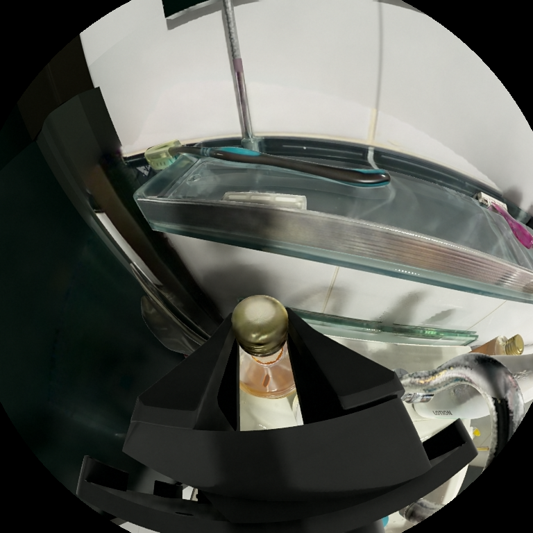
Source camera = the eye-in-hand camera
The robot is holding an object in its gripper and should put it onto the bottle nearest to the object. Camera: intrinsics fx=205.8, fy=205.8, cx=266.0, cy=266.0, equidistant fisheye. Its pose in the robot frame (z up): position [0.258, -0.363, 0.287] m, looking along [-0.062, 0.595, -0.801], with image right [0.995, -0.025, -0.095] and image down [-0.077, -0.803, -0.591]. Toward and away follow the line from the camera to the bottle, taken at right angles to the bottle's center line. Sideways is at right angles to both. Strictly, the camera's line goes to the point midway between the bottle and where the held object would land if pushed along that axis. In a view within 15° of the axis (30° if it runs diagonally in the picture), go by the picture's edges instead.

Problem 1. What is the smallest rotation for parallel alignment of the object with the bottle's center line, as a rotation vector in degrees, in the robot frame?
[3, -5, 0]
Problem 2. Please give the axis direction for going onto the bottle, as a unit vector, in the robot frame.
[0.00, 0.00, -1.00]
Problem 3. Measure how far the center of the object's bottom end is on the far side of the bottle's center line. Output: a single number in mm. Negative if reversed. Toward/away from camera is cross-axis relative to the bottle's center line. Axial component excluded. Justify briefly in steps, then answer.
Lower end at (261, 332), bottle at (264, 343)
Gap along the axis ≈ 32.4 mm
Pushed straight on, it lands at (267, 346)
Its miss has a component of 3.6 px nearer to the camera
Scale that way ≈ 1.35 px/mm
Offset = 3.6 / 1.35 = 2.7 mm
Answer: -2.7
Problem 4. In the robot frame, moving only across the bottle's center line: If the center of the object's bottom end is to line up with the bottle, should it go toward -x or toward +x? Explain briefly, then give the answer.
Move to the right ≈ -1.0 mm, along [0.94, 0.33, 0.00]
Move further from the camera ≈ 2.7 mm, along [-0.33, 0.94, 0.00]
x: -1.0 × 0.94 + 2.7 × -0.33 = -1.8 mm
Answer: -x
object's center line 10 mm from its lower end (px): (261, 325)
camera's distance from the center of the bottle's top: 14.8 cm
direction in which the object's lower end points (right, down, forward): [0.01, 0.64, 0.77]
